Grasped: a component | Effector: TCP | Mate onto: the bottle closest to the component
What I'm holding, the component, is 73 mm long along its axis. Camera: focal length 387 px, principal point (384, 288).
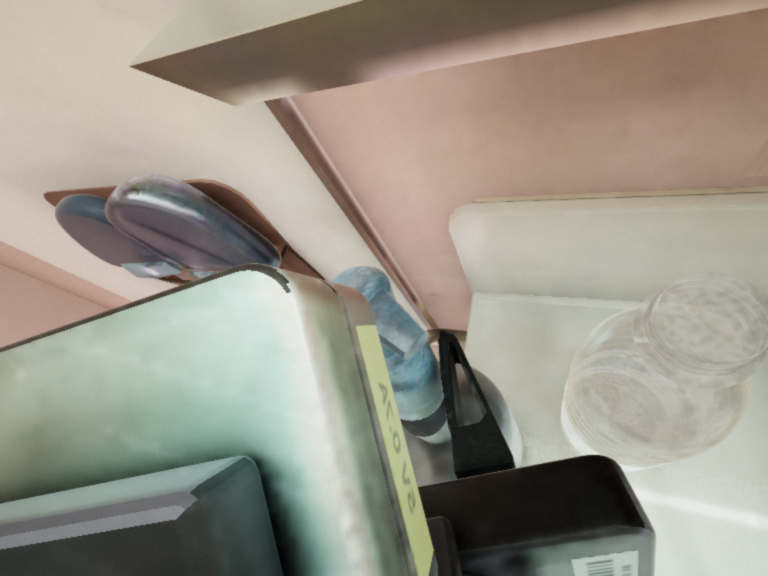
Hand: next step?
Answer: Tilt the component's rear end 14.0° toward the bottom of the picture, pivoting on its leading end. Move the component 7 mm toward the bottom of the picture. Then guide it straight on.
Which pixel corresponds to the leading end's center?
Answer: (414, 388)
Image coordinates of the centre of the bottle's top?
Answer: (422, 410)
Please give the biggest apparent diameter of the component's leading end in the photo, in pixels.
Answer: 66
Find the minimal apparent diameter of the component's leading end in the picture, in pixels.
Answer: 58
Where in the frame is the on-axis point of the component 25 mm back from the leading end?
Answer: (396, 360)
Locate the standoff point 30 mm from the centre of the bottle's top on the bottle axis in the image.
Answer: (403, 397)
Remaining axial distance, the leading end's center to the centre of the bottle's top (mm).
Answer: 13 mm
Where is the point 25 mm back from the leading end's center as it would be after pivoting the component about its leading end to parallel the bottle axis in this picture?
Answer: (396, 375)
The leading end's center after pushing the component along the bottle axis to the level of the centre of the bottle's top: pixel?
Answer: (422, 394)
